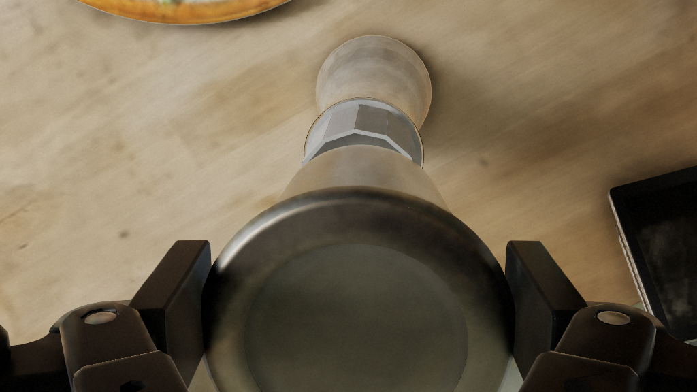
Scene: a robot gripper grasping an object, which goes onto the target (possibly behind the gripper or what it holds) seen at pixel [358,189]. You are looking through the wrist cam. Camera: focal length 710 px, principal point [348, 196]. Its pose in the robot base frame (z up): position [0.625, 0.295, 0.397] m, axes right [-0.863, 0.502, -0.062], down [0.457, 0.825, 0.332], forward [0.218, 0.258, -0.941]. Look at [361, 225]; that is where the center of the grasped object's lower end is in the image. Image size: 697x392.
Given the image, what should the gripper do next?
Move the object 2.4 mm left and 4.1 mm farther from the camera. Then push it straight on.

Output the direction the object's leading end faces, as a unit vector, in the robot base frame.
[0.02, -0.02, -1.00]

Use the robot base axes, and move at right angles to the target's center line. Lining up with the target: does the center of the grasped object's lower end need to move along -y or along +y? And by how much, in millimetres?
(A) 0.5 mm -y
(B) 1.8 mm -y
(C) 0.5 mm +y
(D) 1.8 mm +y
D

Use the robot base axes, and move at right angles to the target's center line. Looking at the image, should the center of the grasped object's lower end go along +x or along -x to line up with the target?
+x

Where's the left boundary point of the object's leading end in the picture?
[277, 214]

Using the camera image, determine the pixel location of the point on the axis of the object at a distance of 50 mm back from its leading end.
[357, 313]

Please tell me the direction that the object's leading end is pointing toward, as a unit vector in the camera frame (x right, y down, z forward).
[0.04, -0.34, 0.94]

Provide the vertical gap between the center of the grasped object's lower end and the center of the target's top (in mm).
42.3 mm

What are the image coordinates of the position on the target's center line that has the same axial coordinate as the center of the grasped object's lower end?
[351, 237]

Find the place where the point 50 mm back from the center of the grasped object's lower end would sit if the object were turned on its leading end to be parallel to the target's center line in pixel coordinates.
[351, 310]
